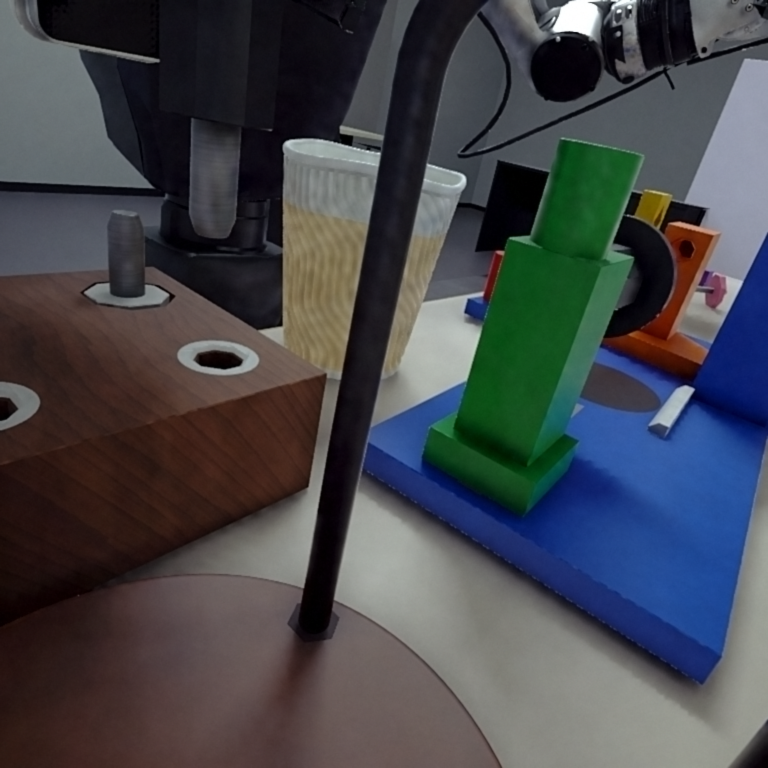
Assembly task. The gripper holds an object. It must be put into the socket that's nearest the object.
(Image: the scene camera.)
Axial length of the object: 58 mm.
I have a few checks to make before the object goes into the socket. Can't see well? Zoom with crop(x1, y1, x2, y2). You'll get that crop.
crop(60, 0, 530, 470)
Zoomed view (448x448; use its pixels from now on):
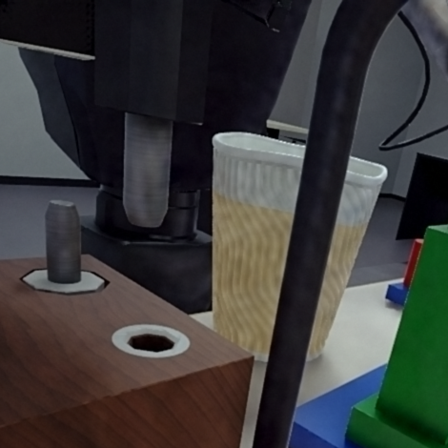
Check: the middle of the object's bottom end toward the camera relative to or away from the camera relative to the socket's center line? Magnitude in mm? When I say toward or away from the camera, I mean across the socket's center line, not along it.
1.2 mm toward
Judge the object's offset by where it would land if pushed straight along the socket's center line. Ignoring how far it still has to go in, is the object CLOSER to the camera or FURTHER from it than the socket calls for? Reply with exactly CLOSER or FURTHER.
CLOSER
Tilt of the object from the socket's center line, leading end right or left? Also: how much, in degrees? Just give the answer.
0°
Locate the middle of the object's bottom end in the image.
(144, 223)
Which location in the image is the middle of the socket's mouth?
(151, 340)
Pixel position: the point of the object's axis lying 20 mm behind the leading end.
(148, 133)
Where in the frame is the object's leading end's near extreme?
(144, 227)
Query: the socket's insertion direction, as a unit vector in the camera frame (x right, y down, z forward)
[-0.19, 0.88, 0.44]
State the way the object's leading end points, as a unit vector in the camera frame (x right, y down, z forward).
[-0.18, 0.88, 0.43]
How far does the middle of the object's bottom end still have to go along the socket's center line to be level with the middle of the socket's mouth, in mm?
31.3 mm
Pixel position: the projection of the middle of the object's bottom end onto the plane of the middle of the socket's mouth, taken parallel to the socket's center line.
(138, 341)
